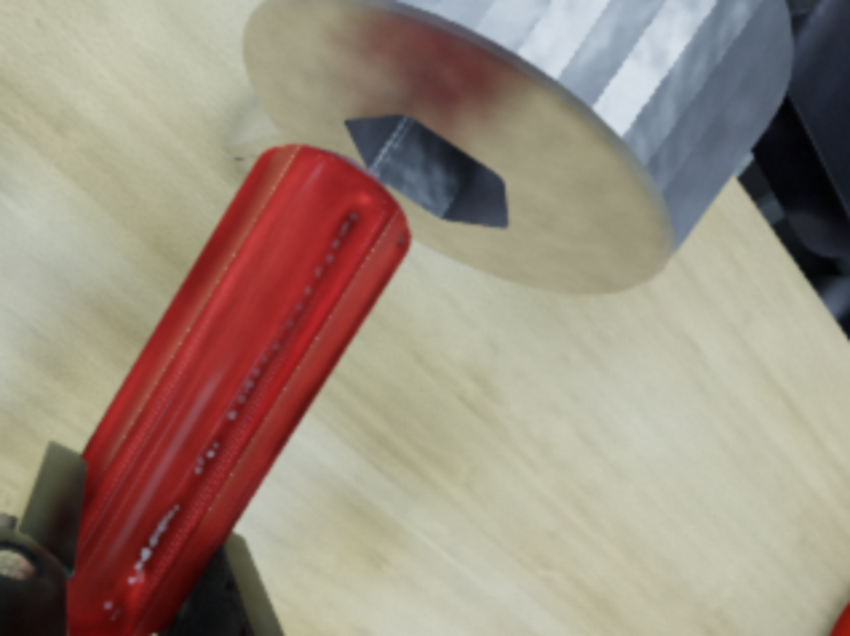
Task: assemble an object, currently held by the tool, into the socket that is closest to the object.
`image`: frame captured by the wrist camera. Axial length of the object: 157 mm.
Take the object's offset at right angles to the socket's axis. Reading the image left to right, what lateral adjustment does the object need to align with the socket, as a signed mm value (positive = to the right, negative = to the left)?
+10.0 mm

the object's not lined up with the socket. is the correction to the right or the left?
to the right

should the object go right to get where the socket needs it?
yes

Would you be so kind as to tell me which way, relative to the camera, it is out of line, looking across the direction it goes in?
Away from the camera
